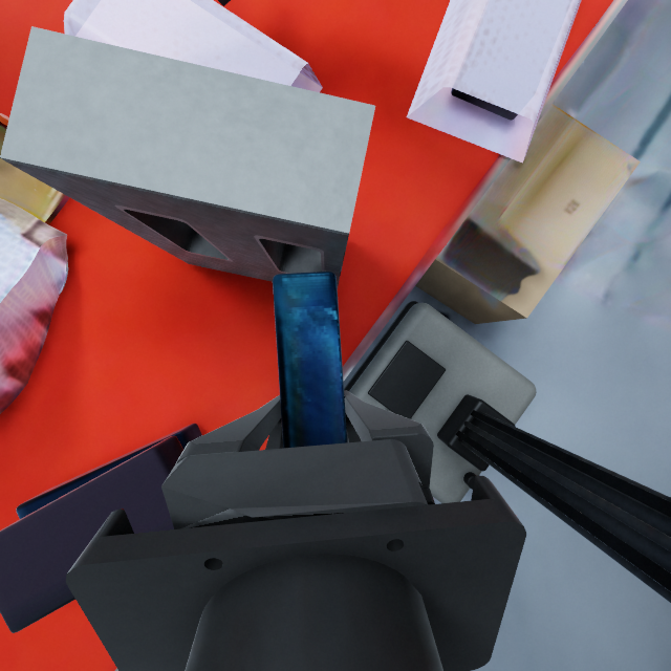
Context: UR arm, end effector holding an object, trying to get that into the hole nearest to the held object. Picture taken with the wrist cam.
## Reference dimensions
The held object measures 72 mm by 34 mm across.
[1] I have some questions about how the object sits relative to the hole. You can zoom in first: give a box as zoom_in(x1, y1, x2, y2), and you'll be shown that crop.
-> zoom_in(180, 110, 490, 420)
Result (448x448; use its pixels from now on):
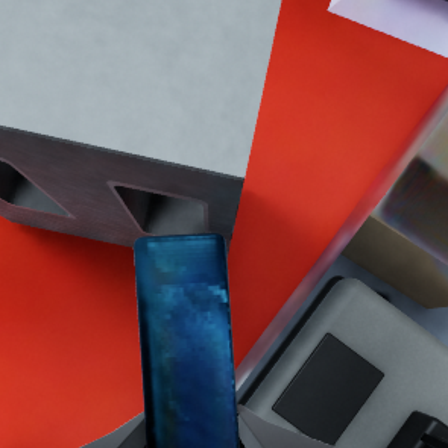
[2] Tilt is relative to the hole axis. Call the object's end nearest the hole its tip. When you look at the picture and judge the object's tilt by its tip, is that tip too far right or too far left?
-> The tip is too far left.
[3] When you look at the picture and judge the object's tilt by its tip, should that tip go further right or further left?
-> The tip should go further right.
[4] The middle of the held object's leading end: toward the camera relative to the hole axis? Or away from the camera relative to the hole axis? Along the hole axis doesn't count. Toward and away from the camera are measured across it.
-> toward
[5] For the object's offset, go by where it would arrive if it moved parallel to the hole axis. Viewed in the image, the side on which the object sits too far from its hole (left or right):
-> Right
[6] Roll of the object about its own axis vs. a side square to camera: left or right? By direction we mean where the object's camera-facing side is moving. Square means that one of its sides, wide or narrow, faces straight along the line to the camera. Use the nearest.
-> left
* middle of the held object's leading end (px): [183, 251]
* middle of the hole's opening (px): [167, 220]
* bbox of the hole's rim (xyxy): [111, 184, 205, 245]
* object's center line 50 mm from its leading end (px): [190, 362]
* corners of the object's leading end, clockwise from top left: [133, 235], [223, 230], [216, 261], [156, 265]
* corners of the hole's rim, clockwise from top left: [111, 184], [203, 203], [205, 245], [143, 232]
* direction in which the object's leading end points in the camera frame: [-0.07, -1.00, 0.00]
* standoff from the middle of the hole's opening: 14.2 mm
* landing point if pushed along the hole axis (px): [189, 220]
